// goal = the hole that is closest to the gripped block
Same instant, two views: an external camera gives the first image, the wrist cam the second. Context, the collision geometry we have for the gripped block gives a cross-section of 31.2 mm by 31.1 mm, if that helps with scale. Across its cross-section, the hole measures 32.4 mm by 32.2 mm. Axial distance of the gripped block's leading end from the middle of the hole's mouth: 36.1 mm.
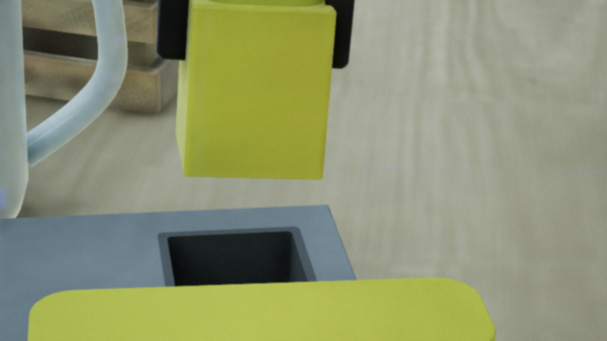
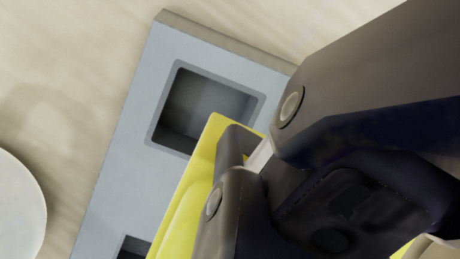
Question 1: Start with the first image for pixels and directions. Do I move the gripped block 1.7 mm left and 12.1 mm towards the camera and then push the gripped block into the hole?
Not yet. That move goes the wrong way. Swing the gripped block's tail end 2.4° left and 7.7° towards the camera, pivoting on its leading end. Move the gripped block 1.7 mm left and 12.1 mm away from the camera. Then push it straight in.
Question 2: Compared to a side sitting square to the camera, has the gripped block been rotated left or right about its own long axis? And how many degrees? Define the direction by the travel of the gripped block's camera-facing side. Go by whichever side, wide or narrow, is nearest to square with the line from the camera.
right, 7.2°
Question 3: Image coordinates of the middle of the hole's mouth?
[237, 265]
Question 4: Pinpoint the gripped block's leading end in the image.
[246, 156]
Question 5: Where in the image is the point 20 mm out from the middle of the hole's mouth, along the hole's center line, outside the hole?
[238, 193]
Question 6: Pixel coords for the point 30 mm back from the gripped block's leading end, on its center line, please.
[255, 29]
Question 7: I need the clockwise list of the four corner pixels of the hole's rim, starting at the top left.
[166, 236], [291, 231], [312, 295], [177, 302]
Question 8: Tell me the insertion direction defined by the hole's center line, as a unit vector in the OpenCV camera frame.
[-0.04, 0.90, 0.44]
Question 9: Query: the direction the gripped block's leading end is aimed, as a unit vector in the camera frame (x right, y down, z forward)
[-0.08, 0.95, 0.32]
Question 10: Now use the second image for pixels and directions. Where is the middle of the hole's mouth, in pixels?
[204, 120]
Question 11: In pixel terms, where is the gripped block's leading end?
[237, 175]
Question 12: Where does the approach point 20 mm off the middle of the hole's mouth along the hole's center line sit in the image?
[202, 141]
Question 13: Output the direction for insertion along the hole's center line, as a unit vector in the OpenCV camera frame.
[-0.03, -0.38, 0.93]
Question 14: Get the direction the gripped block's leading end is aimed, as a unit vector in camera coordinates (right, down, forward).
[0.06, -0.28, 0.96]
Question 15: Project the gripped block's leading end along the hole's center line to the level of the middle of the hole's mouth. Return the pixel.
[233, 131]
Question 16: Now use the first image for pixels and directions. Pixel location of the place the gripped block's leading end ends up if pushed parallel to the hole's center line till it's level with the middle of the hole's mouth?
[243, 290]
